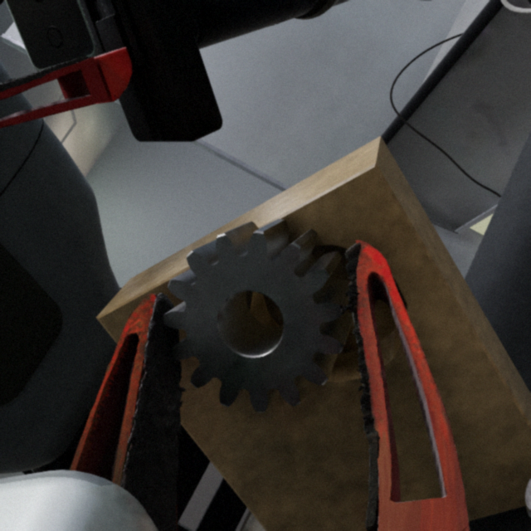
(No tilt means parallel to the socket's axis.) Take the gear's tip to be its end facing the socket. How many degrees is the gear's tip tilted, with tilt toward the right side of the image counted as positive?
5.2°
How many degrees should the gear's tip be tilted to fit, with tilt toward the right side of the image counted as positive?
-5.2°
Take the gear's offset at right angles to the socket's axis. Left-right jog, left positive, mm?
-14.9 mm
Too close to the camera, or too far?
Too close.
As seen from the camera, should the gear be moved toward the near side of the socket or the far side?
far
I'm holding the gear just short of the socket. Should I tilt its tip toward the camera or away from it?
Toward the camera.
